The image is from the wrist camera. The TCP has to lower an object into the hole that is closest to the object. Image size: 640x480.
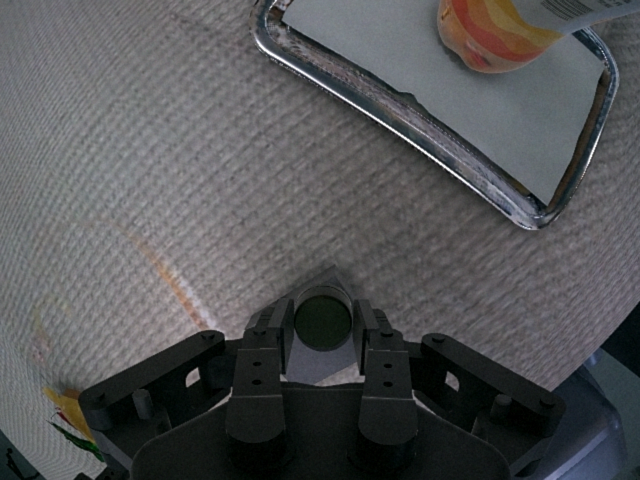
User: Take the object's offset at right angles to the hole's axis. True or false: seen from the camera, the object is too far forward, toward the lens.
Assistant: True
